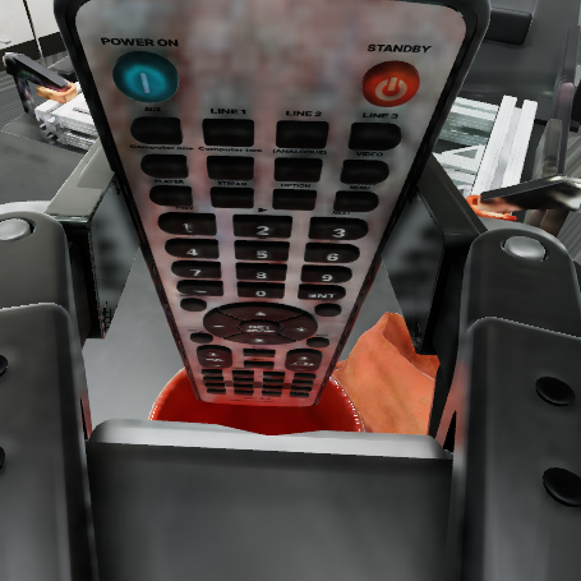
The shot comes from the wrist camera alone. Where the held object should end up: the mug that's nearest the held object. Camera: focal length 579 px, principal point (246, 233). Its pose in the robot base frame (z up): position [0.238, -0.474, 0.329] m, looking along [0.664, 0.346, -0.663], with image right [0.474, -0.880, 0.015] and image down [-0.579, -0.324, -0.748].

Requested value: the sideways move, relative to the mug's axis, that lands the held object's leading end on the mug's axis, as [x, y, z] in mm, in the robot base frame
[-16.3, -7.5, 0.0]

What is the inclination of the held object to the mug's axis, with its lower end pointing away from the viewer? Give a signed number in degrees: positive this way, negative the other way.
20

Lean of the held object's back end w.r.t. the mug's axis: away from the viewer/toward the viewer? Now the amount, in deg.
20° toward

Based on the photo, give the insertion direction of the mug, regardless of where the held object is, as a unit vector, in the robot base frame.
[0.00, 0.00, -1.00]

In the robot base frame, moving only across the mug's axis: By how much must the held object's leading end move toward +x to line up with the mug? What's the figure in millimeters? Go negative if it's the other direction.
-16

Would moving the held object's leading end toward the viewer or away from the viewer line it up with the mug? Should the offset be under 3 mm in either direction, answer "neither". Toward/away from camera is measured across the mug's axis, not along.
Toward

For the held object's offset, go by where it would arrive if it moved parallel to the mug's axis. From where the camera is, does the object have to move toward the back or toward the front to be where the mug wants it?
front

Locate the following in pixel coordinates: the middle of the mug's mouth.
(255, 432)

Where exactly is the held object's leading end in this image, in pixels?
(257, 384)

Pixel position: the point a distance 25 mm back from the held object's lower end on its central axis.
(258, 367)

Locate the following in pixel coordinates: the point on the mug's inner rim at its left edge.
(153, 426)

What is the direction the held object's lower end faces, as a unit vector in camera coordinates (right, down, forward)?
[0.01, 0.48, 0.88]

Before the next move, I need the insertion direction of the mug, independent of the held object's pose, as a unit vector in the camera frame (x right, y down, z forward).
[-0.02, 0.75, 0.66]

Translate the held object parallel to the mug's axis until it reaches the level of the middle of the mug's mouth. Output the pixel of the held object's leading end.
(257, 394)

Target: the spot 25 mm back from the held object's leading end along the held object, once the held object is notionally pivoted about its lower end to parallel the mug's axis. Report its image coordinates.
(259, 347)
